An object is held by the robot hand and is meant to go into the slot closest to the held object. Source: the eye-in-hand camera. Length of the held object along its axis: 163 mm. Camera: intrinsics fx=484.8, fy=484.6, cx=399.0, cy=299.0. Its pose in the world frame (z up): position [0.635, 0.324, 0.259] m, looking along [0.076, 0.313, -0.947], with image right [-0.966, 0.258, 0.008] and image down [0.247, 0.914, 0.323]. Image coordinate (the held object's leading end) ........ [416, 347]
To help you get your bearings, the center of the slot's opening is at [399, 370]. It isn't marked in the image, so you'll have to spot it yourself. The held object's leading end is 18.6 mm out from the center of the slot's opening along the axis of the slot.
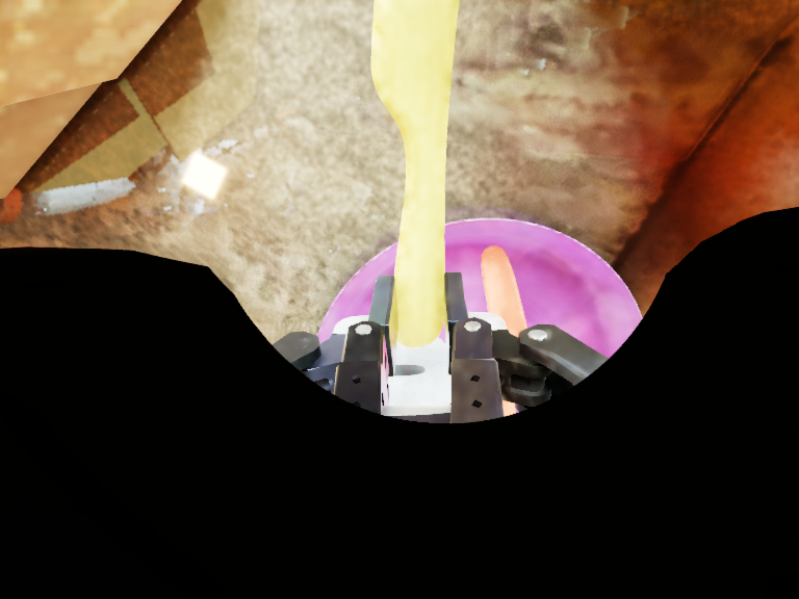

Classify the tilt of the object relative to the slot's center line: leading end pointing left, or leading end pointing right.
right
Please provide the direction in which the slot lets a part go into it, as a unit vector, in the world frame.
[0.28, 0.85, -0.44]
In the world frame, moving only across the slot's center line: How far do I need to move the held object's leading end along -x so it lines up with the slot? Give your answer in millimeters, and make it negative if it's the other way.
-6
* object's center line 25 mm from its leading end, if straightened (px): [420, 307]
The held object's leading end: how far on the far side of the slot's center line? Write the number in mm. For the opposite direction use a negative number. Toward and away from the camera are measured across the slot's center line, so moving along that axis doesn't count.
-1
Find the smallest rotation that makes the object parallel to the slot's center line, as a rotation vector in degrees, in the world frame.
[-3, -1, -4]
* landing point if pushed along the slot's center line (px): [413, 372]
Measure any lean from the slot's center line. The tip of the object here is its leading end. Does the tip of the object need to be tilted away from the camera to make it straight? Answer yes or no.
yes
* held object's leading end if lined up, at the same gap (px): [401, 344]
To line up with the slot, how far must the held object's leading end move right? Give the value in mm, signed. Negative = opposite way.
-6
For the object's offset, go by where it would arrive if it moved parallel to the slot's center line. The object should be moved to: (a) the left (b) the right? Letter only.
a
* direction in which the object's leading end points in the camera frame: [0.02, 0.74, 0.67]
